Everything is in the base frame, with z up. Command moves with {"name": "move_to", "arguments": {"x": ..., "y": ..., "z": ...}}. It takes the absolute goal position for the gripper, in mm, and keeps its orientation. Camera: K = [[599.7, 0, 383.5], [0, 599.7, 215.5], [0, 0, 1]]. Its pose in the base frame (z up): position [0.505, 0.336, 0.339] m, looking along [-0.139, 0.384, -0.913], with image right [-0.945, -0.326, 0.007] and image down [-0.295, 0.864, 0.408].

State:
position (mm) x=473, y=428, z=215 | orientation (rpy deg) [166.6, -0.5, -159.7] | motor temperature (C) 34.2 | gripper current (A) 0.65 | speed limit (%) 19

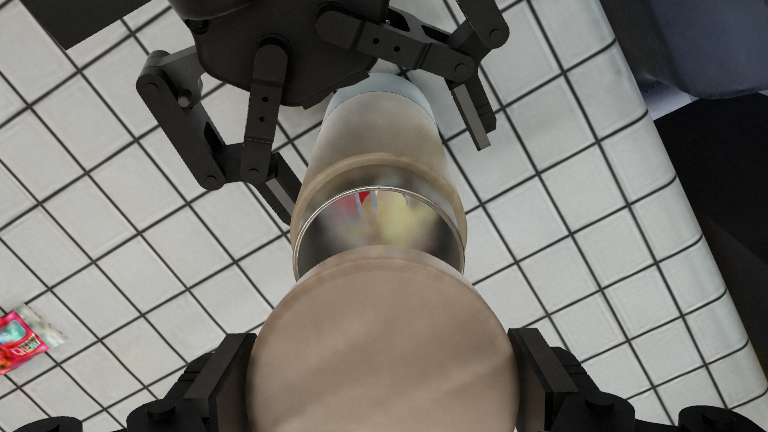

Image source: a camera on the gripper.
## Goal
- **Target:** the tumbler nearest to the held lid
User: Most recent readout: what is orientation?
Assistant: [166.6, -0.5, -159.7]
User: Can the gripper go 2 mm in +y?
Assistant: {"name": "move_to", "arguments": {"x": 473, "y": 430, "z": 215}}
